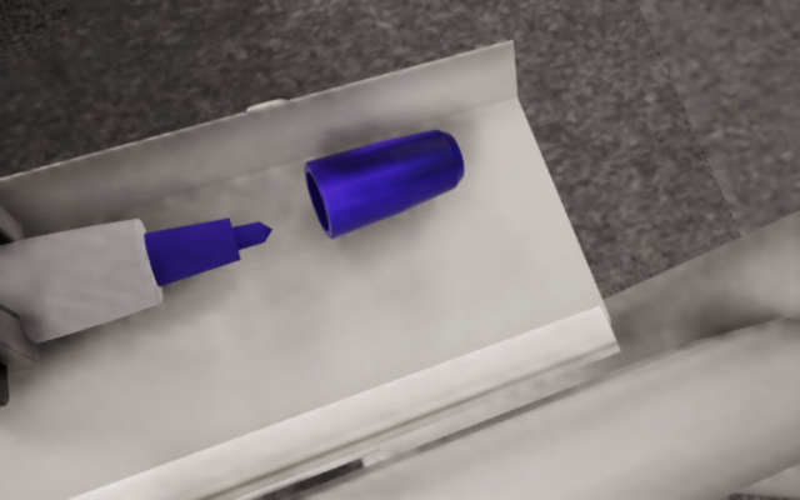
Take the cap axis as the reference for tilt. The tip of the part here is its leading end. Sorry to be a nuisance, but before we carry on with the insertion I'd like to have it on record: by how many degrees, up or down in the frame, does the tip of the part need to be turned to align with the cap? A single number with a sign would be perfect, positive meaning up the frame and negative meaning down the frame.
+4°
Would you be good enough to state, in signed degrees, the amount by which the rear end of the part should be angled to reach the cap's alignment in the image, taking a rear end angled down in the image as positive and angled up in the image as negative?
+4°
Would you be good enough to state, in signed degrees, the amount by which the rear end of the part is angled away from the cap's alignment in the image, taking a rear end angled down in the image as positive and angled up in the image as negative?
-4°
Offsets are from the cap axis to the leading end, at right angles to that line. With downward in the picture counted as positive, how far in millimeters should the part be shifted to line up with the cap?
-2 mm
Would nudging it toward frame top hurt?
No
